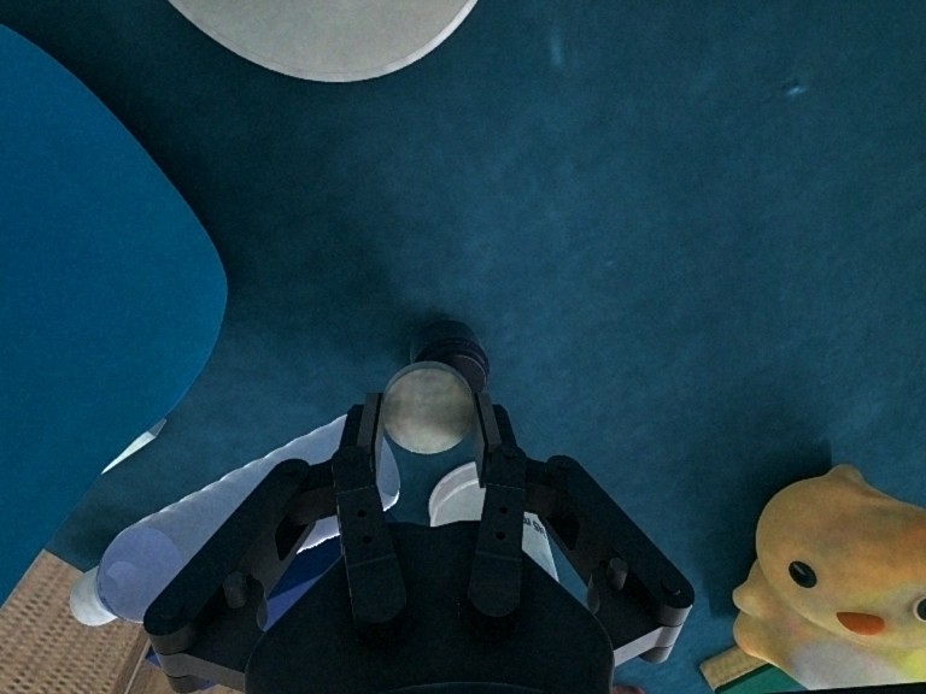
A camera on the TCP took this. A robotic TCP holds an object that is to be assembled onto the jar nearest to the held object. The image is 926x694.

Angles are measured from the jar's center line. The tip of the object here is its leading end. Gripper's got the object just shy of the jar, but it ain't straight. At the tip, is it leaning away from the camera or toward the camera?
Away

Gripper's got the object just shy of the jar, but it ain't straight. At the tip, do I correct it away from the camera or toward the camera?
Toward

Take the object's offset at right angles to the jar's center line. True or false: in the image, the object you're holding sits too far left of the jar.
True

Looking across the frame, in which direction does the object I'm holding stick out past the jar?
To the left.

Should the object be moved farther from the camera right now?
Yes

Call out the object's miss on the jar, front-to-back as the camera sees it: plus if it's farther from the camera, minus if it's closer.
-5.5 mm

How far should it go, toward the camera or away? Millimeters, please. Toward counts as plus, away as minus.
-5.5 mm
